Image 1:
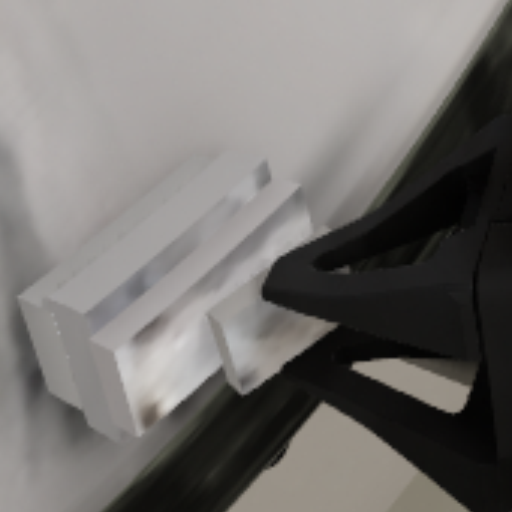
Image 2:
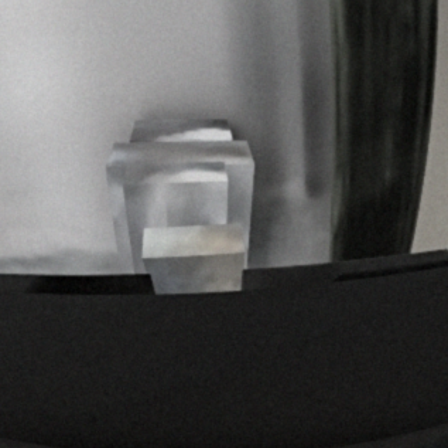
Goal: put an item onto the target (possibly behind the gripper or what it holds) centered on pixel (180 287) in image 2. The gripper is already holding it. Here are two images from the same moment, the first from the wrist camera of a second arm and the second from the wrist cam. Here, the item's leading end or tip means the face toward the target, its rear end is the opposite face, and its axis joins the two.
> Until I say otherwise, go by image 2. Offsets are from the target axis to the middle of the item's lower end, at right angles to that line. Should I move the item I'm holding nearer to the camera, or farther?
I should move it farther.
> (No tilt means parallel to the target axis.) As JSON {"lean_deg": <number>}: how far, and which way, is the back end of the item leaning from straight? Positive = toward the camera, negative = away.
{"lean_deg": -15}
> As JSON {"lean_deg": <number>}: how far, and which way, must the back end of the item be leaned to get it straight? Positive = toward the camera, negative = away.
{"lean_deg": 15}
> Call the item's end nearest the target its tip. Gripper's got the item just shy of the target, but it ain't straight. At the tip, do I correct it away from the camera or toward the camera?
Away
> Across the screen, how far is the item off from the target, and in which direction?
5.4 mm to the right
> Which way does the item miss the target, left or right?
right
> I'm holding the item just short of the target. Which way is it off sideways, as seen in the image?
Right.
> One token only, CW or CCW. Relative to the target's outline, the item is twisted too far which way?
CCW
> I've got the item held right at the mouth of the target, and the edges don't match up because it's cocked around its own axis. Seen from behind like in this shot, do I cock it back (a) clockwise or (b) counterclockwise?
a
